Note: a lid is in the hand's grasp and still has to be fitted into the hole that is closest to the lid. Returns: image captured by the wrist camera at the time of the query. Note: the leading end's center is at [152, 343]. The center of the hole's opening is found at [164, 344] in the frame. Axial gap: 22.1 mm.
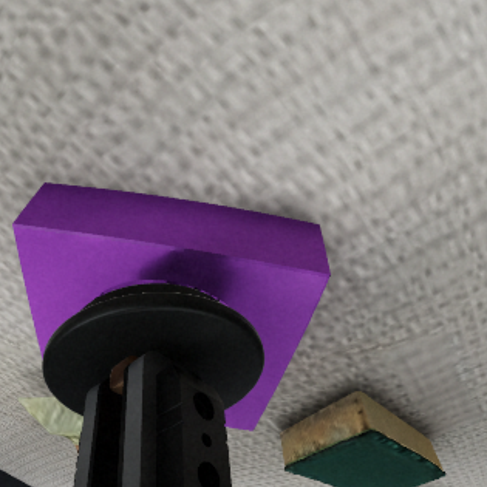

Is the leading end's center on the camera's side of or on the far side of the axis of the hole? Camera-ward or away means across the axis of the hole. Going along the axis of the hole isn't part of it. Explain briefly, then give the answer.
Leading end at [152, 343], hole at [164, 344]
Gap along the axis ≈ 22.1 mm
Pushed straight in, it lands at [165, 290]
Its miss has a component of 51.8 px towards the camera
Scale that way ≈ 1.96 px/mm
Offset = 51.8 / 1.96 = 26.4 mm
So: camera's side
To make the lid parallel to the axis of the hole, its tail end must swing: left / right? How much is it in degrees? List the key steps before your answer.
Leading end at [152, 343]
10 mm back along its center line: [154, 373]
If it were straight, that would be at [145, 372]
The difference has a component of 8.8 px right
At about 3.74 px/mm, that's 8.8 / 3.74 = 2.4 mm
Its tail end leans asin(2.4 / 10) = 14° that way, so its leading end points left
So: 14° left
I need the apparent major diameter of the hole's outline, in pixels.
170
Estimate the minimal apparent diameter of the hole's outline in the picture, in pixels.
108
